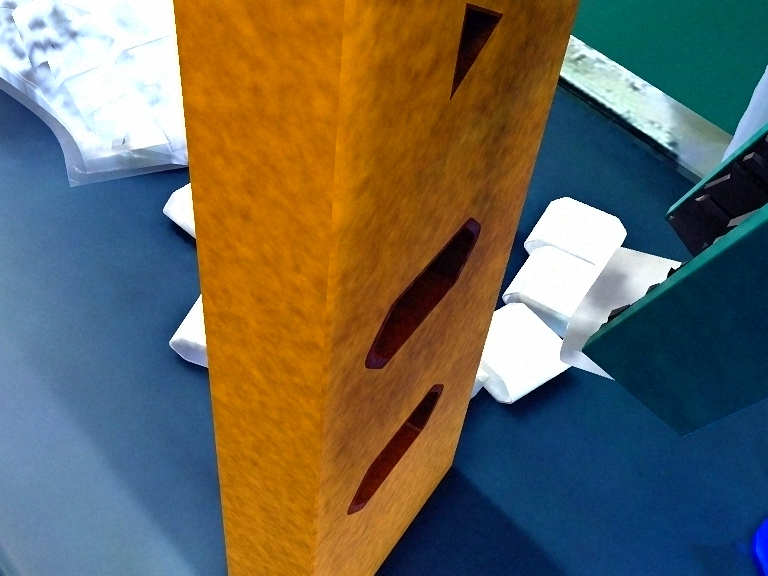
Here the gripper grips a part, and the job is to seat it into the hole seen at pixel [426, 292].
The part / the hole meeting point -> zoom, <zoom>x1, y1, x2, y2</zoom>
<zoom>240, 30, 660, 450</zoom>
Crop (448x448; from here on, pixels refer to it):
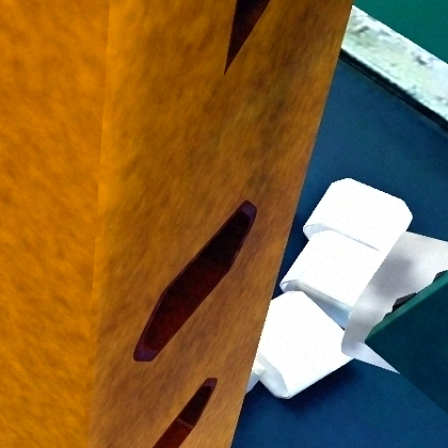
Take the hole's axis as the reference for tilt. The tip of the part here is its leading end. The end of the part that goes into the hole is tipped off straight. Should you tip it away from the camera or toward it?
toward
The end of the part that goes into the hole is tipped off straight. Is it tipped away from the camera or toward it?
away
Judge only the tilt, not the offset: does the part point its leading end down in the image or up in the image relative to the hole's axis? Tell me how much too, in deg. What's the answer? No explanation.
Down, 10°
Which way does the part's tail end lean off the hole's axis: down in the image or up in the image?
Up
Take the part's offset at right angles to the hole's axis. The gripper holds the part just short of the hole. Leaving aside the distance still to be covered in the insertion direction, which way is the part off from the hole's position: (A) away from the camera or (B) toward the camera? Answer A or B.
A
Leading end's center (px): (377,291)
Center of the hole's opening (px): (199,279)
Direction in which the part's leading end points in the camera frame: [-0.83, -0.27, 0.48]
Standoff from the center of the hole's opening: 28.5 mm
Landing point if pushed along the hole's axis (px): (251,227)
